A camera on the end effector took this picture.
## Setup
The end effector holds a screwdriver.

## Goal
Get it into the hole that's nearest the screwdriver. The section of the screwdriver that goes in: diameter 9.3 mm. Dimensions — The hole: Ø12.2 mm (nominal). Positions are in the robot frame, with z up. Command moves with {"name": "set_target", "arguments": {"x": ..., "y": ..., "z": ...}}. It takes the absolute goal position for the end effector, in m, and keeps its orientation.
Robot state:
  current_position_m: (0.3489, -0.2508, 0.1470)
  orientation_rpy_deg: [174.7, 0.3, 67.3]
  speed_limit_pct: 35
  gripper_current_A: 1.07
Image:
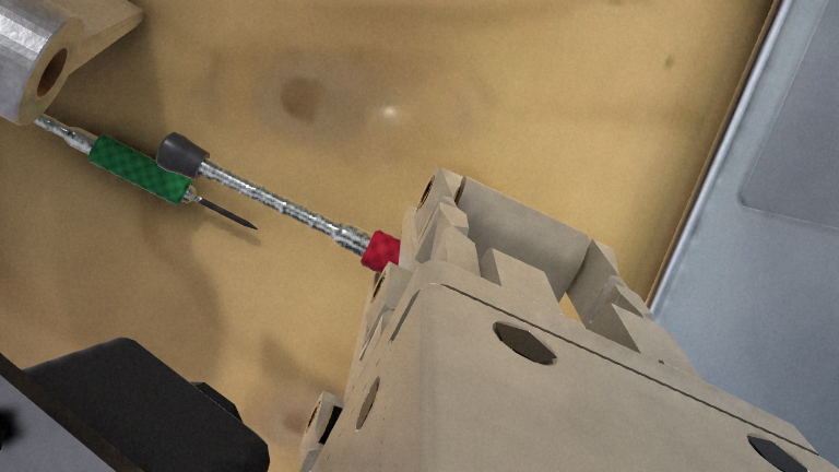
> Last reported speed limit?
35%

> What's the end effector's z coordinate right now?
0.1470 m
